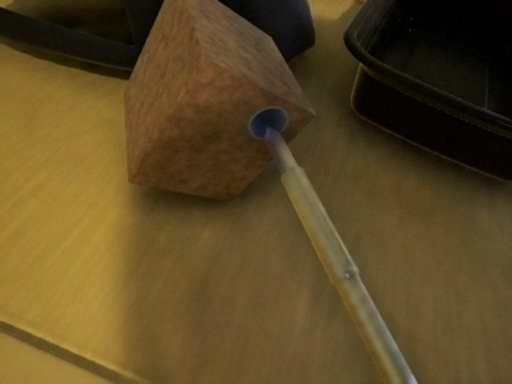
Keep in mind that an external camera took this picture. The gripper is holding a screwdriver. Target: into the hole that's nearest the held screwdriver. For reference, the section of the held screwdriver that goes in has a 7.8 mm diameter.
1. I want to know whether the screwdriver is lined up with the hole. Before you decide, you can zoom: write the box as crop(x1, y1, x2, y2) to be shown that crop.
crop(220, 70, 340, 190)
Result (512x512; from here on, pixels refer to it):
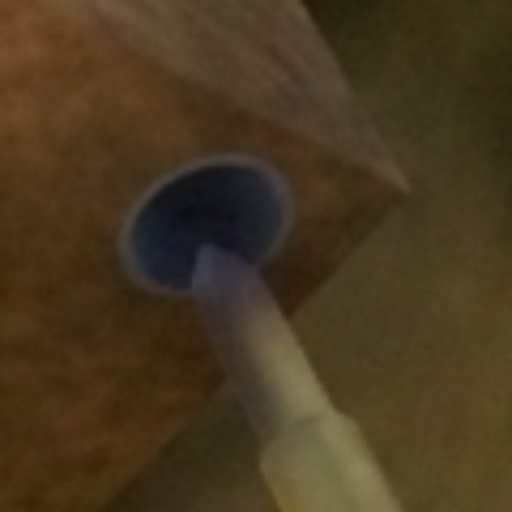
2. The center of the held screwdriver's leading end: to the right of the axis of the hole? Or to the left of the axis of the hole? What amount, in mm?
0.8 mm left
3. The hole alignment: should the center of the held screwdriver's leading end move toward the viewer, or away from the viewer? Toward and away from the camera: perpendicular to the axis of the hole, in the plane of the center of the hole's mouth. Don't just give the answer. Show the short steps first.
Leading end at [204, 248], hole at [207, 229]
Gap along the axis ≈ 0.0 mm
Pushed straight in, it lands at [204, 248]
Its miss has a component of 15.5 px away from the viewer
Scale that way ≈ 8.37 px/mm
Offset = 15.5 / 8.37 = 1.9 mm
=> Toward
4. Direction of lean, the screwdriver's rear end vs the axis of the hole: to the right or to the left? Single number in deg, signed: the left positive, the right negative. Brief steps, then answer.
Leading end at [204, 248]
20 mm back along its center line: [298, 427]
If it were straight, that would be at [282, 428]
The difference has a component of 15.0 px to the right
At about 13.3 px/mm, that's 15.0 / 13.3 = 1.1 mm
Its rear end leans asin(1.1 / 20) = 3° that way, so its leading end points to the left
=> -3
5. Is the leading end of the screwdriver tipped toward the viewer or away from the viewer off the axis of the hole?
Toward
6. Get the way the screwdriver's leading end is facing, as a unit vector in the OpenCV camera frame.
[-0.34, -0.79, 0.51]
